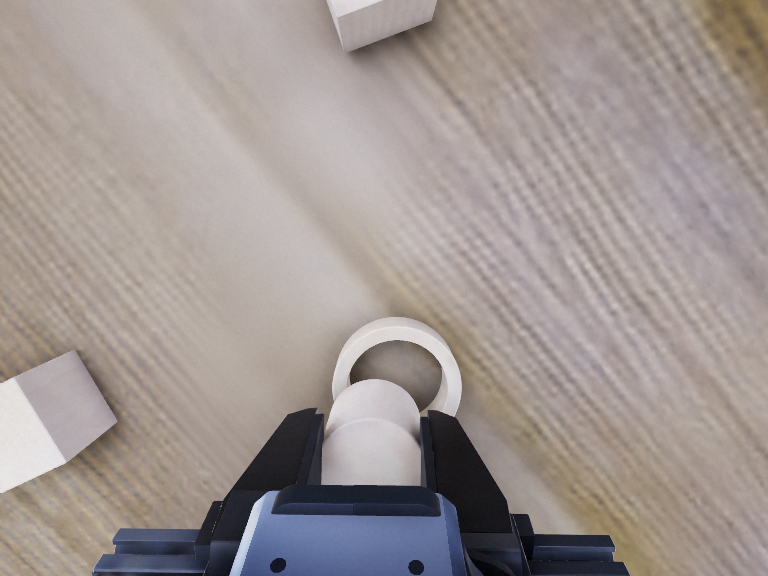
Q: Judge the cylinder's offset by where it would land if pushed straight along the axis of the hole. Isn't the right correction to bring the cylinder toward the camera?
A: Yes
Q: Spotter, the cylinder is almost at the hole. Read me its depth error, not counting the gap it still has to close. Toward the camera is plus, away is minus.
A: -10.3 mm
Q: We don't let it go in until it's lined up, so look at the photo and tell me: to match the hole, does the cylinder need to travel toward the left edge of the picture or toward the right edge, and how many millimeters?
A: Toward the right edge, 7.5 mm
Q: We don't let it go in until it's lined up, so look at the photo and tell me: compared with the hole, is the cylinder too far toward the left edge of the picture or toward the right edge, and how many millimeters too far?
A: Toward the left edge, 7.5 mm
